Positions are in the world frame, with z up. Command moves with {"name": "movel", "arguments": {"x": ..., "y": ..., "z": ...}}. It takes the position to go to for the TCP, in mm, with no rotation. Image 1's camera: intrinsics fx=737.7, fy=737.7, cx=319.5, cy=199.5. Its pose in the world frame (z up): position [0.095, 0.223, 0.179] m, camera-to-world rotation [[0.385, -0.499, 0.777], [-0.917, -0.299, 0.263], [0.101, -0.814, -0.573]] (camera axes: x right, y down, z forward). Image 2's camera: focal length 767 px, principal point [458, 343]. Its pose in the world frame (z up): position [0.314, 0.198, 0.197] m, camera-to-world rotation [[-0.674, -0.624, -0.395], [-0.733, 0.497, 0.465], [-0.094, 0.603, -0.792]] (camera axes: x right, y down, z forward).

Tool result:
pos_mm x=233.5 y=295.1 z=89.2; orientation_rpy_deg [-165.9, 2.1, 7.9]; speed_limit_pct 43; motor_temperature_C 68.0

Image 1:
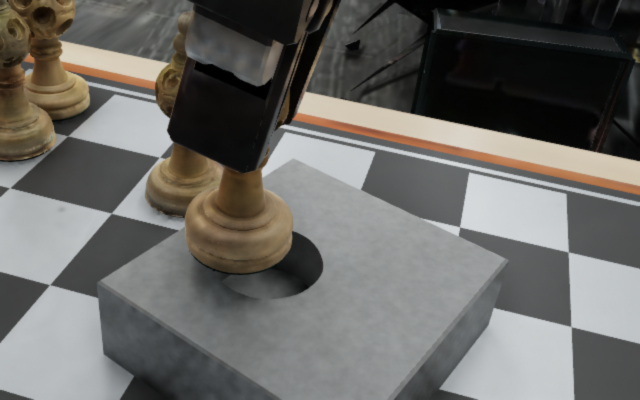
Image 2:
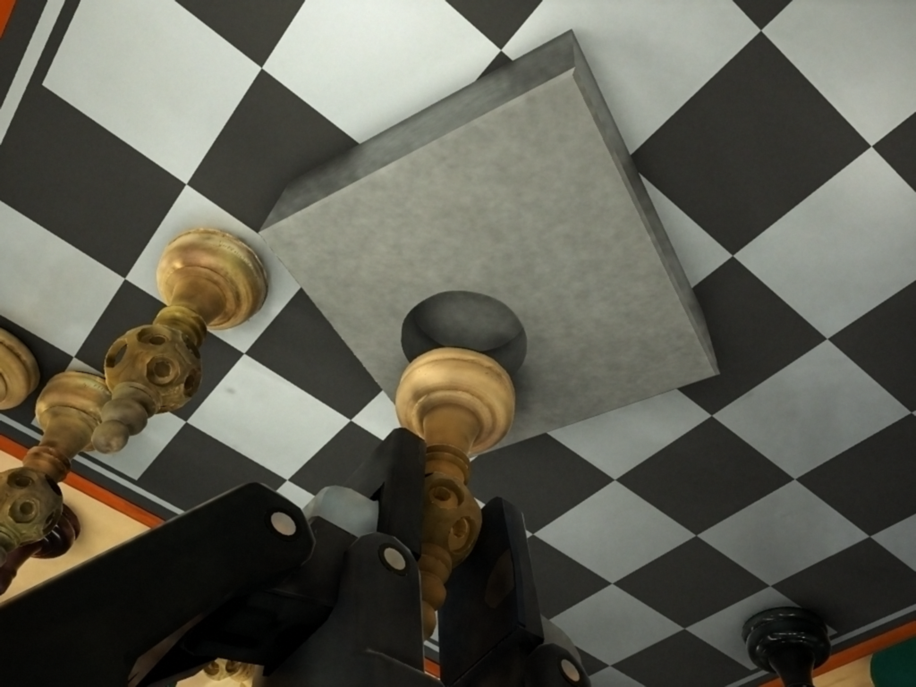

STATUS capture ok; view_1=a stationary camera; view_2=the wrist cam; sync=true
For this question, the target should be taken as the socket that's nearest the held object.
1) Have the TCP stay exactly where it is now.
{"name": "movel", "arguments": {"x": 233.5, "y": 295.1, "z": 89.2}}
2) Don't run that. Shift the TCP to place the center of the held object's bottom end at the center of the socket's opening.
{"name": "movel", "arguments": {"x": 239.3, "y": 288.9, "z": 81.1}}
